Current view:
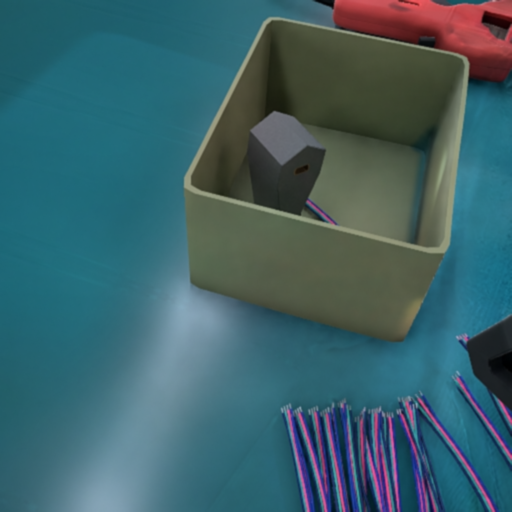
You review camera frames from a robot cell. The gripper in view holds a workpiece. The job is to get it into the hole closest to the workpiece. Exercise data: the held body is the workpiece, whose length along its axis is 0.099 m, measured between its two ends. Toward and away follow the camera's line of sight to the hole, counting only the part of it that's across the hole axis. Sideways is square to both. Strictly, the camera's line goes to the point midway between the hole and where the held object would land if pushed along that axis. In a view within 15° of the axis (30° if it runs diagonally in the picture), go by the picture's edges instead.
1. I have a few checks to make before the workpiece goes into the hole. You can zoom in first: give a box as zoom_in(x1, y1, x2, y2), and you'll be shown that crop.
zoom_in(232, 80, 512, 360)
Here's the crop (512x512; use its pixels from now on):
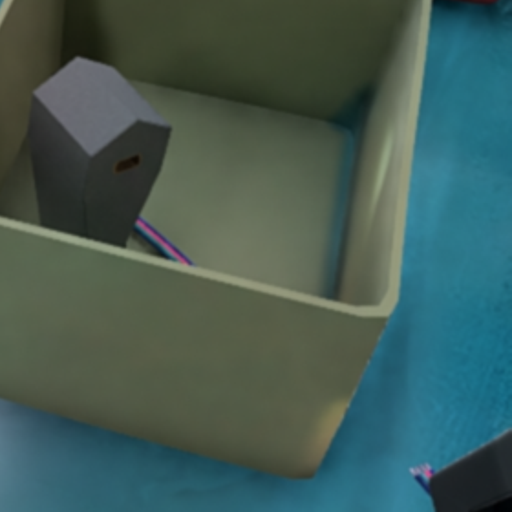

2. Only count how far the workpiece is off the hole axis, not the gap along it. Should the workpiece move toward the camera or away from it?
away

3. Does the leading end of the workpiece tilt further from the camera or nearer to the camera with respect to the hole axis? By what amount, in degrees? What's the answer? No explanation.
further, 16°

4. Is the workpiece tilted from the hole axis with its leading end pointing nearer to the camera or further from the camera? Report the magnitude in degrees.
further, 16°

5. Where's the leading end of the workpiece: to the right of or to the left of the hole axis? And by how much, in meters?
right, 0.002 m

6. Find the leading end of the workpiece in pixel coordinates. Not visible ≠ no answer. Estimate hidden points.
[417, 466]

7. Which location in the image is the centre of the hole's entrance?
[127, 164]

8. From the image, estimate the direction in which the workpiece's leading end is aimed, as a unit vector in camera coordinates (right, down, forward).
[-0.37, -0.62, 0.70]

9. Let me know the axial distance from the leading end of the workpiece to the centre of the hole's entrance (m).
0.109 m

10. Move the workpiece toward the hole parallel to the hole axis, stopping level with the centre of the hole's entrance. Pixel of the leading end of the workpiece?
[129, 156]
